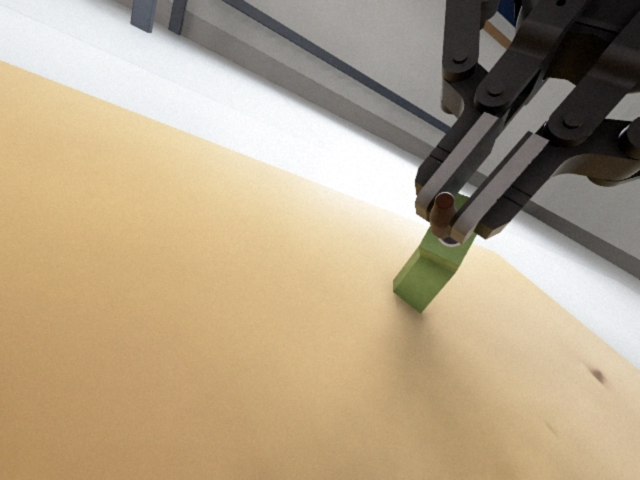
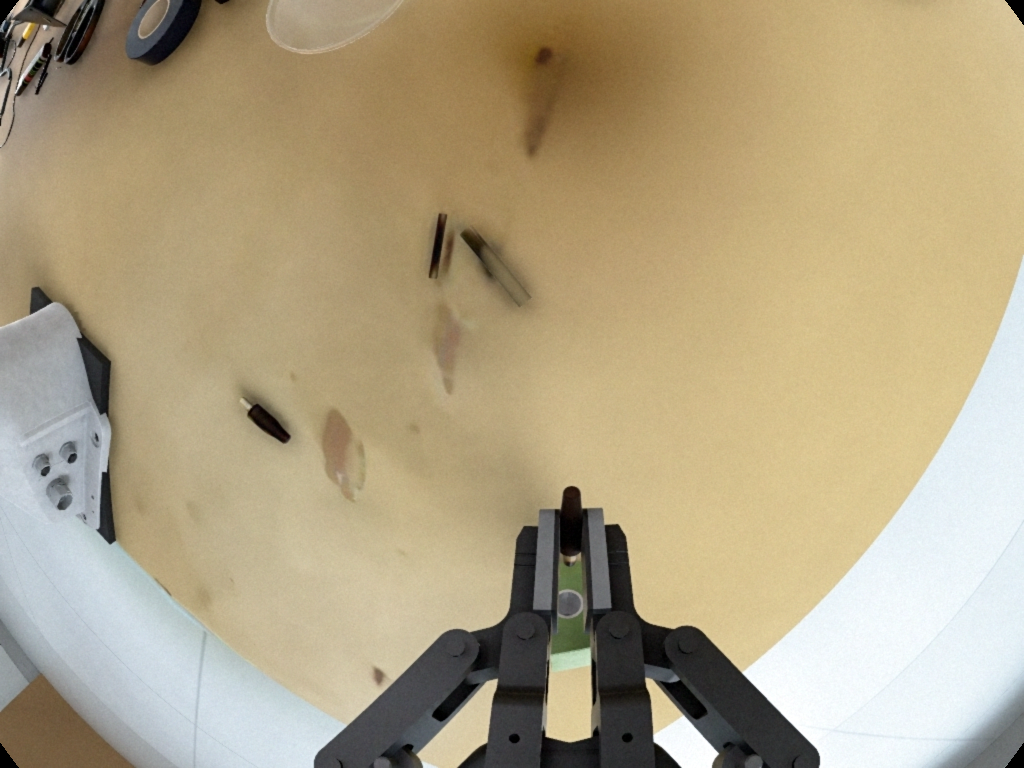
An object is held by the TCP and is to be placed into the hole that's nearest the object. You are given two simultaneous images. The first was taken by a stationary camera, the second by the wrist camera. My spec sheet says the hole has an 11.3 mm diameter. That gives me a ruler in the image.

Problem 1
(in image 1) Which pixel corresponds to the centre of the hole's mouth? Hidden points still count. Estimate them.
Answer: [451, 233]
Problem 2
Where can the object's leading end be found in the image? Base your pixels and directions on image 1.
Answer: [442, 233]
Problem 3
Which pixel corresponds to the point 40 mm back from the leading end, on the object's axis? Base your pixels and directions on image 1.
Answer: [444, 203]
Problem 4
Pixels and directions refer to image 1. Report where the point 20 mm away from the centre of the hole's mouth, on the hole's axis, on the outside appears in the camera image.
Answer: [454, 222]
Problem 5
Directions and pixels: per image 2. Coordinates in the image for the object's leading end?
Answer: [569, 561]
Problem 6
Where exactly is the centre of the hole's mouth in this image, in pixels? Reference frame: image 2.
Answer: [567, 603]
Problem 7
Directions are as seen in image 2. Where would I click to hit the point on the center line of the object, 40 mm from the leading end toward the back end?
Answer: [571, 498]
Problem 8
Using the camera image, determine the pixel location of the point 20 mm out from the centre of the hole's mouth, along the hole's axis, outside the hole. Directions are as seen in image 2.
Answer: [568, 583]
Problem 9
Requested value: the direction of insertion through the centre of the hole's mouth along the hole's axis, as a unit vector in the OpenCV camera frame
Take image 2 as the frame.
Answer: [0.09, 0.79, 0.61]
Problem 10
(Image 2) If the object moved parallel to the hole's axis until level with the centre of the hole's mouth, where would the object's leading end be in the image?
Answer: [568, 587]
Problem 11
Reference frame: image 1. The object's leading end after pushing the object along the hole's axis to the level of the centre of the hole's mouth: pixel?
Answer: [440, 244]
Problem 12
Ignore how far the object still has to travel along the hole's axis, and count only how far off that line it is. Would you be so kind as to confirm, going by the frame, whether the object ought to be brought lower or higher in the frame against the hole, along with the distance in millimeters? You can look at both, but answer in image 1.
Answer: Higher, 5 mm
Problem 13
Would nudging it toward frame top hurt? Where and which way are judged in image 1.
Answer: No
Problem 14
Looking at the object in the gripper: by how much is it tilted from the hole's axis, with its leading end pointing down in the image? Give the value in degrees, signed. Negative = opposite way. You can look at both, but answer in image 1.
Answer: 0
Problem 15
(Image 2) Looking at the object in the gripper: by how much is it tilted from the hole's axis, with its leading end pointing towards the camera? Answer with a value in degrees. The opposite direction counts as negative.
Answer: 1
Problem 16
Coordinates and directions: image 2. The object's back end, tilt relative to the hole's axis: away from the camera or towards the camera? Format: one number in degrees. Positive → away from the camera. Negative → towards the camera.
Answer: 1
